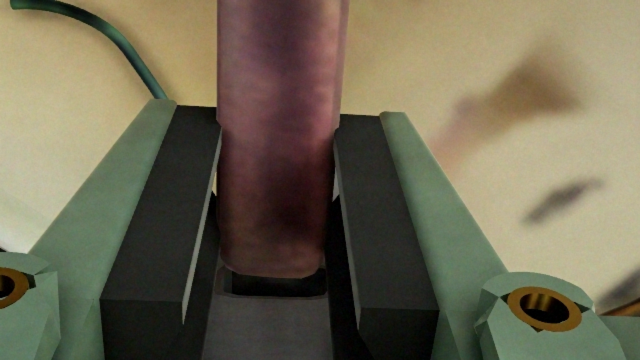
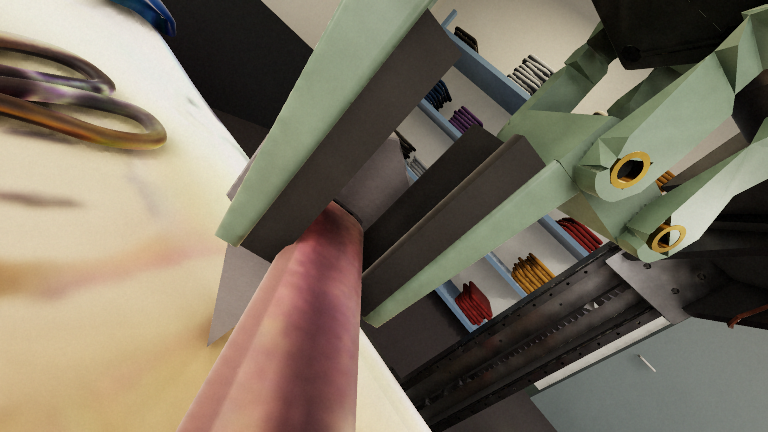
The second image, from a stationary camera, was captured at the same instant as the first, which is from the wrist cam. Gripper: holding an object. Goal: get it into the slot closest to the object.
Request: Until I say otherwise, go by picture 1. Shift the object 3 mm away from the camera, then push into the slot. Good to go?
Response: Yes. It's already straight, so go ahead.
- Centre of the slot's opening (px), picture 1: (276, 280)
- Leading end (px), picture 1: (275, 270)
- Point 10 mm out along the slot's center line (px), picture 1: (278, 231)
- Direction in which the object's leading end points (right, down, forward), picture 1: [-0.06, 0.90, 0.44]
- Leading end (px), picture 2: (334, 214)
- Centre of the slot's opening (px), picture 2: (330, 213)
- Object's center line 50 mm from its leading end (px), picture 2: (286, 397)
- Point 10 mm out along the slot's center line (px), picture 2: (325, 229)
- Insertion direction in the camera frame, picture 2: [-0.06, -0.46, 0.88]
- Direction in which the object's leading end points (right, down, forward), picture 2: [-0.06, -0.46, 0.88]
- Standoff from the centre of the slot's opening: 4 mm
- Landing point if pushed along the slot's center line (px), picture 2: (336, 208)
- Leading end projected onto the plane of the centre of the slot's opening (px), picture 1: (274, 288)
